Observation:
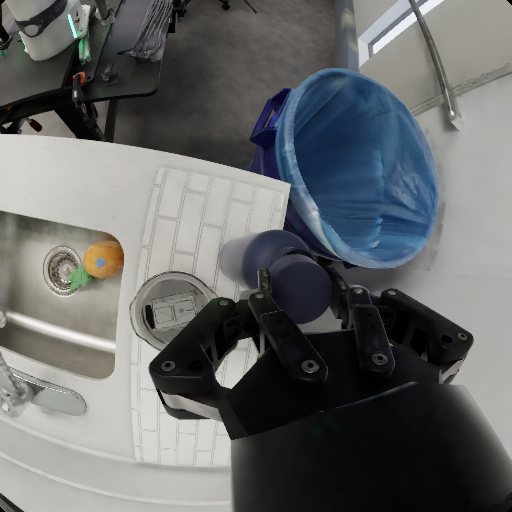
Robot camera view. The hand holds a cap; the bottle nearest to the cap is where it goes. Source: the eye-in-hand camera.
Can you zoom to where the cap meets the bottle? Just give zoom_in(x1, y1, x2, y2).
zoom_in(200, 230, 340, 370)
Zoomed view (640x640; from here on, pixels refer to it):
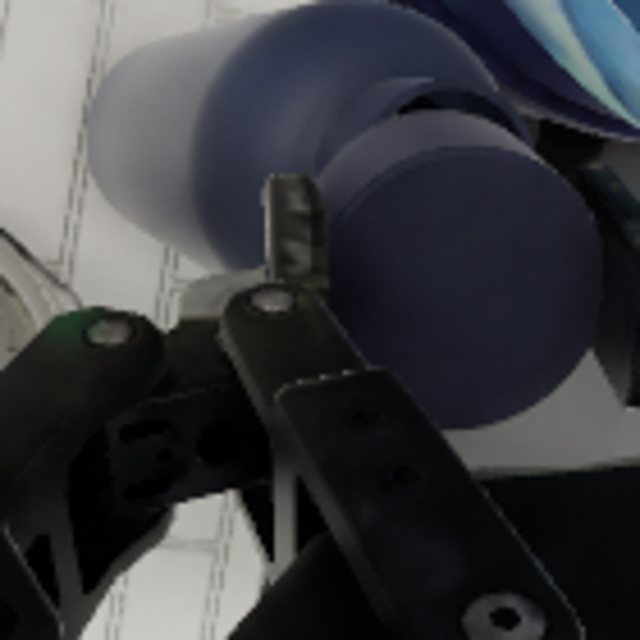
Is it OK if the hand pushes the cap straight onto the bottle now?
Not yet. Swing the cap's back end 13 degrees toward the top of the picture and 13 degrees away from the viewer, pivoting on its leading end. Move the cap 10.4 mm toward the top of the picture and 9.9 mm away from the viewer. Then push it straight on.
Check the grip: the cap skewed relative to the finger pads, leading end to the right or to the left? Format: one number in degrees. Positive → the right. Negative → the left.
0
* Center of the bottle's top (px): [451, 180]
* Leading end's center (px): [431, 238]
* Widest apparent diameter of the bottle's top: 204 px
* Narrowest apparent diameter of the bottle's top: 180 px
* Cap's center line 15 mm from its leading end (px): [447, 268]
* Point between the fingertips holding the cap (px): [437, 222]
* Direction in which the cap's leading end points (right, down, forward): [-0.02, -0.19, 0.98]
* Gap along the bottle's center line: 17.1 mm
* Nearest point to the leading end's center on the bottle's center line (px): [497, 187]
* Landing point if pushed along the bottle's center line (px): [389, 227]
